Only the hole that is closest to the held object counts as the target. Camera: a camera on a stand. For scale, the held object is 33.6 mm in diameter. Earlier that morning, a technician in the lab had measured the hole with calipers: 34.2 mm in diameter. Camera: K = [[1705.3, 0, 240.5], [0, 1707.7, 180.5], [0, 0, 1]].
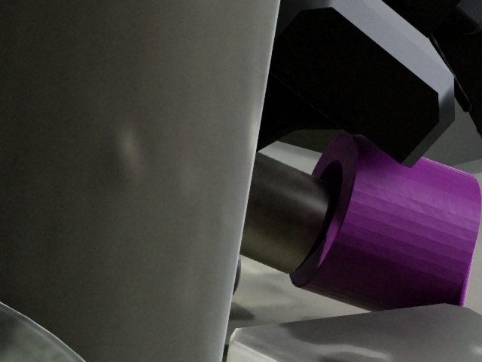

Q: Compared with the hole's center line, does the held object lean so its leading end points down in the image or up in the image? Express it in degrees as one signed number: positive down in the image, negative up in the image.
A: +4
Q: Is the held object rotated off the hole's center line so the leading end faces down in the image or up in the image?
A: down
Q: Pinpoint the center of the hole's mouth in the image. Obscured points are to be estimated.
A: x=320, y=208
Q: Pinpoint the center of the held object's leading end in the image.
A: x=307, y=228
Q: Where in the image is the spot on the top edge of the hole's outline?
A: x=337, y=159
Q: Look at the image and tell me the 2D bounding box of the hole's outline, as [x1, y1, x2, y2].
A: [299, 159, 342, 257]
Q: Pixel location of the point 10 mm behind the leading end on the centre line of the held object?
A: x=281, y=217
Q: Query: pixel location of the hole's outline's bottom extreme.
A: x=304, y=256
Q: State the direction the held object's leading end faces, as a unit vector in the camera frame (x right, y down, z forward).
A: [0.89, 0.38, 0.26]
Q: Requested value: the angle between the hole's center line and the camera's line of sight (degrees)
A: 74
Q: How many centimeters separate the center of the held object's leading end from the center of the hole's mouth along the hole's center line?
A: 0.22 cm
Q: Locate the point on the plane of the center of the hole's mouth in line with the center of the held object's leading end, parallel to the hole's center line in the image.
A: x=313, y=230
